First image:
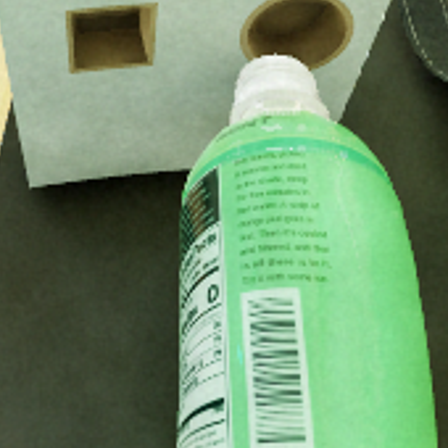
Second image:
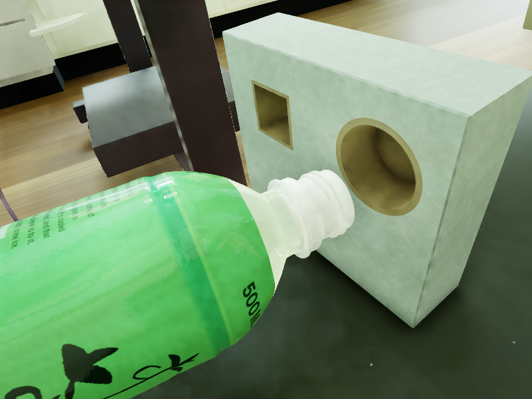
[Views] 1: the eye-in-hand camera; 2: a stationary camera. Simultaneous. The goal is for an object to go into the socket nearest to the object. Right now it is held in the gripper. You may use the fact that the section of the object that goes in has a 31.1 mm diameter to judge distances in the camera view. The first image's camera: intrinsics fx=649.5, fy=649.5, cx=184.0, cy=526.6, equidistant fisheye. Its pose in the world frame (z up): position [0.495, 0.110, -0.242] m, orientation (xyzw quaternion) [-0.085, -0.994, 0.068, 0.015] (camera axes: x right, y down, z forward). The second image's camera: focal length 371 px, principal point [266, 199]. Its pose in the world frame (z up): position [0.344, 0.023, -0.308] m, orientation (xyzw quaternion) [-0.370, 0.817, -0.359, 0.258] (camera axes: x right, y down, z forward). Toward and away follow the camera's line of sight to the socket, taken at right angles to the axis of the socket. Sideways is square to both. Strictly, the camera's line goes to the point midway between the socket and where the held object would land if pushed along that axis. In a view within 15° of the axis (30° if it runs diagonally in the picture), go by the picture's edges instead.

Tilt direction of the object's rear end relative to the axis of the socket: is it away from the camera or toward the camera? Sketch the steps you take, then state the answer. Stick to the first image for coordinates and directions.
If it were straight, the object would be seen about 46° from end-on
It's seen about 41° from end-on
Its rear end leans 46 - 41 = 5° toward the camera, so its leading end points away from the camera
Answer: Toward
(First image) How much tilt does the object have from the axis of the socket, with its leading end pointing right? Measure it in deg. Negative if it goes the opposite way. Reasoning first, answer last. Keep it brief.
Leading end at [274, 80]
50 mm back along its center line: [285, 183]
If it were straight, that would be at [313, 187]
The difference has a component of 24.0 px left
At about 3.2 px/mm, that's 24.0 / 3.2 = 7.5 mm
Its rear end leans asin(7.5 / 50) = 9° that way, so its leading end points right
Answer: +9
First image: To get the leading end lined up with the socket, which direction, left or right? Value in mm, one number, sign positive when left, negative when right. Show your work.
Leading end at [274, 80], socket at [297, 34]
Gap along the axis ≈ 11.6 mm
Pushed straight in, it lands at [266, 60]
Its miss has a component of 38.7 px left
Scale that way ≈ 2.81 px/mm
Offset = 38.7 / 2.81 = 13.8 mm
Answer: -13.8
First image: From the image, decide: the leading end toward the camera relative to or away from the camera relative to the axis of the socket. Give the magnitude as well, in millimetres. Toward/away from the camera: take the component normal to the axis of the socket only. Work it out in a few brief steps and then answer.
The first image: leading end at [274, 80], socket at [297, 34]
The second image: leading end at [335, 198], socket at [374, 168]
Let g be the gap along the axis, d the offset away from the first image's camera, and s the offset to the right in the first image
s ≈ -13.8 mm
In the first image it looks 13.1 mm out along the axis: 0.68 g + 0.73 d + 0.03 s = 13.1
In the second image it looks 1.6 mm across the axis (down is positive): 0.92 d + 0.4 s = 1.6
Solving: g = 11.6 mm, d = 7.7 mm
Answer: Away, 7.7 mm
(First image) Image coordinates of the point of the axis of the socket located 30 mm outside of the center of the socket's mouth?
[322, 90]
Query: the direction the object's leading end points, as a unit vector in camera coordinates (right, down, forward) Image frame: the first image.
[0.01, -0.98, 0.17]
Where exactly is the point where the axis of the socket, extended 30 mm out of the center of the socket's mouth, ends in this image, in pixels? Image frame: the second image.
[316, 206]
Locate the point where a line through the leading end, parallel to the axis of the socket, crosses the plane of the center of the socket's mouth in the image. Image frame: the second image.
[355, 185]
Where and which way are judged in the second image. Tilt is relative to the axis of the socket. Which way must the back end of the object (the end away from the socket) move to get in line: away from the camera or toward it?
Toward it
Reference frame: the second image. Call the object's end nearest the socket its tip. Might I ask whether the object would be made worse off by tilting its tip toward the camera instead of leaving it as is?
Yes
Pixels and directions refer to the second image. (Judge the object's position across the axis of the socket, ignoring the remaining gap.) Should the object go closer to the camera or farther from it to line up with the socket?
Closer
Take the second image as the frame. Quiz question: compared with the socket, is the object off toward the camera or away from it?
Away from it
